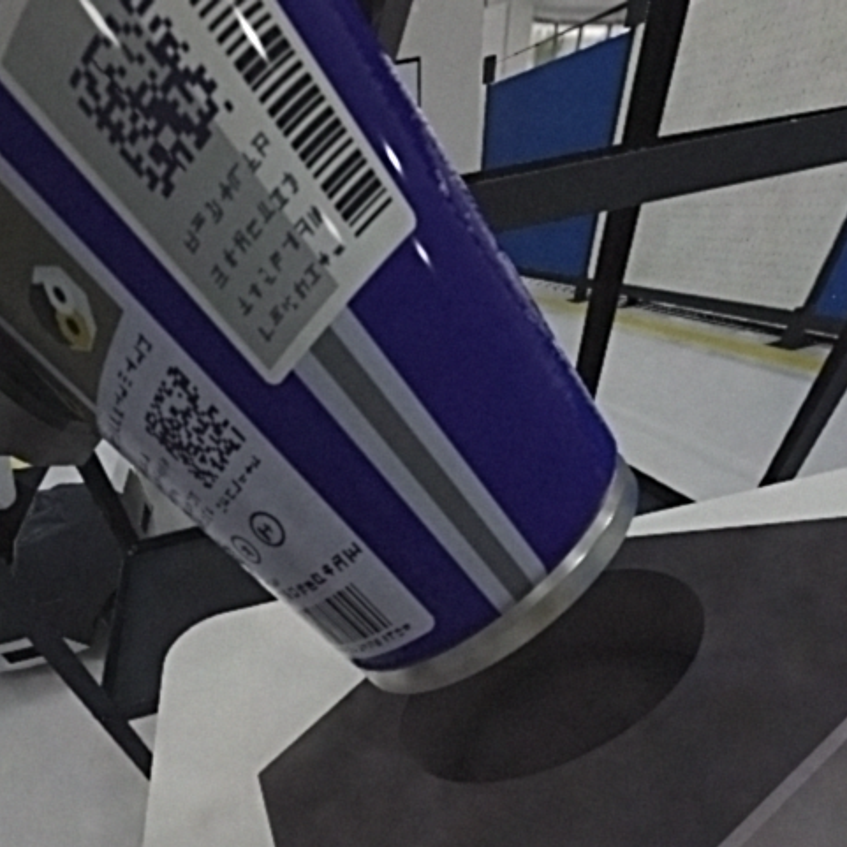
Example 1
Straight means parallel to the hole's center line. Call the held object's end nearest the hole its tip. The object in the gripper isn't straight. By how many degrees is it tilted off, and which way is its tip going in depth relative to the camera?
4°, tip away from the camera
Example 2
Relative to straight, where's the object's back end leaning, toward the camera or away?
It's leaning toward the camera.
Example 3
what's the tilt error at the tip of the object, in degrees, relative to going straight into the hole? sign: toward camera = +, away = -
-4°
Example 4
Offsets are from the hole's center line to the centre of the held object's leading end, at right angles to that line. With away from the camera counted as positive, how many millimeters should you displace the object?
2 mm
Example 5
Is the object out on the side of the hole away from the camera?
No
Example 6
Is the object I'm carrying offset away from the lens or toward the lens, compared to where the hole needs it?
It's offset toward the lens.
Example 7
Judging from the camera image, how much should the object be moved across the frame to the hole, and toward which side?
1 mm toward the left
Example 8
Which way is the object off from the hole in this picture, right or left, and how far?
Right, 1 mm
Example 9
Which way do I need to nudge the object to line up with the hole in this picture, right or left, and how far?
Left, 1 mm
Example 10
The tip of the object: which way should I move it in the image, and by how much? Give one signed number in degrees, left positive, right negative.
6°
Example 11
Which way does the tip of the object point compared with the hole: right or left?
Right
